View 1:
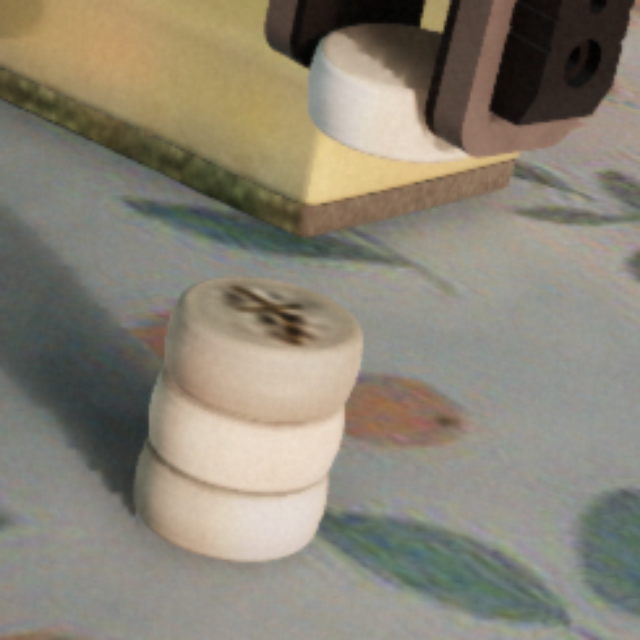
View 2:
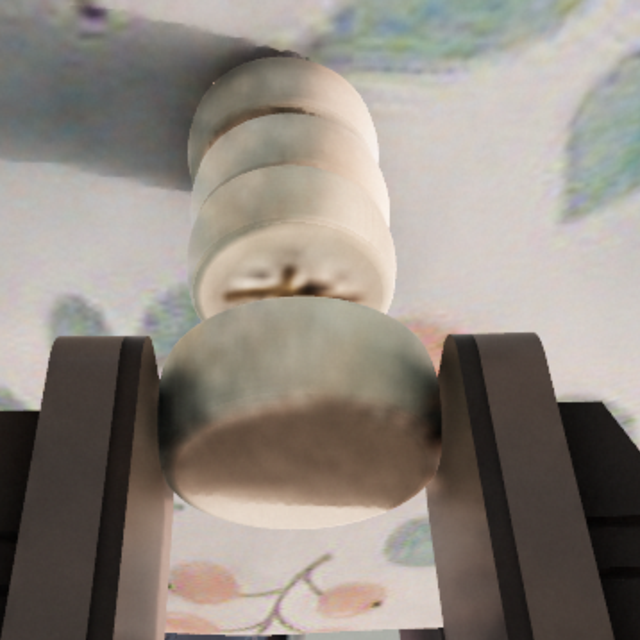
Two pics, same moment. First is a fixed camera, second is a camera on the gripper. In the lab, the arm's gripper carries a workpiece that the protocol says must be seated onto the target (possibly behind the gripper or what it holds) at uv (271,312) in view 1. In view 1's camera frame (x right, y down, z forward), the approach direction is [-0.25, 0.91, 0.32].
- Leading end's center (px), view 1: (399, 127)
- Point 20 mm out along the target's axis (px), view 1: (303, 169)
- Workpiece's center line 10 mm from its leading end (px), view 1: (410, 56)
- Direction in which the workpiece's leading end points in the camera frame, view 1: [-0.19, 0.90, 0.40]
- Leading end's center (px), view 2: (298, 374)
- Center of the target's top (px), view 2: (293, 298)
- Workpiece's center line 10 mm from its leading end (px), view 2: (302, 472)
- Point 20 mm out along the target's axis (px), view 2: (297, 437)
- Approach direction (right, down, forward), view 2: [-0.07, -0.81, 0.59]
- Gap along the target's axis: 24.3 mm
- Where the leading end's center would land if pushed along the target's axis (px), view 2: (292, 193)
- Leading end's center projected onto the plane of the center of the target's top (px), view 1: (360, 296)
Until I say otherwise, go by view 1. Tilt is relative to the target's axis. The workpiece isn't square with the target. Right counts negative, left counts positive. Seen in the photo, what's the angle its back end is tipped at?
3°
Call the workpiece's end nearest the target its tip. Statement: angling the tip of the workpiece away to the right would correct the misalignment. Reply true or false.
false
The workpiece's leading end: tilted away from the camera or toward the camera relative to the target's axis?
Away
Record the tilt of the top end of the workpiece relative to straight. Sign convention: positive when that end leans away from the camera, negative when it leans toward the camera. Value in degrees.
-4°
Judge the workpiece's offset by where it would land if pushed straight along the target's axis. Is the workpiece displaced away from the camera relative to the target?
Yes
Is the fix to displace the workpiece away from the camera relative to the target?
No
